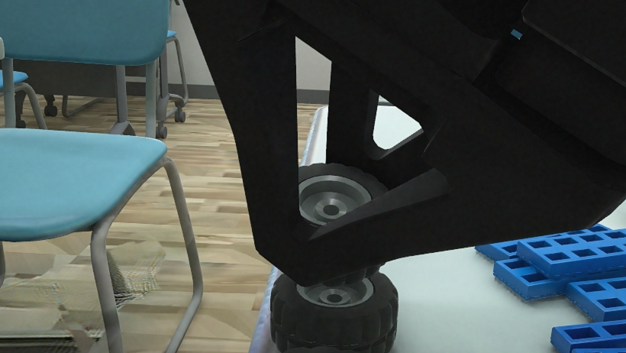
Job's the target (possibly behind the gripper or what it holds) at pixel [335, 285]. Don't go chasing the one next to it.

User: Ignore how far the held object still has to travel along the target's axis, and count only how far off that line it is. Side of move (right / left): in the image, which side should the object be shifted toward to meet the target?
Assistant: Right
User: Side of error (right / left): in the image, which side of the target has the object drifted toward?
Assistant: Left
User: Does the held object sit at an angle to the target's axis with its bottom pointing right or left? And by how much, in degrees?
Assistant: 3° left
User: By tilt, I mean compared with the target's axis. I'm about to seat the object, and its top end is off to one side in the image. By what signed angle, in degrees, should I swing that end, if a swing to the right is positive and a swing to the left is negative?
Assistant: -3°
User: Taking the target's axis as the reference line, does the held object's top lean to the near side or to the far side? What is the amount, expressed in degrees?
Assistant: 18° to the near side
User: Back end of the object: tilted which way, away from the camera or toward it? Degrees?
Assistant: Toward the camera, 18°
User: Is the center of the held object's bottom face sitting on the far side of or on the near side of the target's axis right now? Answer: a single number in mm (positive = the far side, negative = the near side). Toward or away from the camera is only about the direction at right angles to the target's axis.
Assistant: 4.5
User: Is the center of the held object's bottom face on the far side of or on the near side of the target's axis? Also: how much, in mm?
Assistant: 4.5 mm to the far side
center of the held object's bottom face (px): (327, 243)
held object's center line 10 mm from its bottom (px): (331, 211)
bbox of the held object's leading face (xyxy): [265, 203, 389, 291]
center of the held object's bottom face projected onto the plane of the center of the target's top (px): (326, 275)
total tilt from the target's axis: 18°
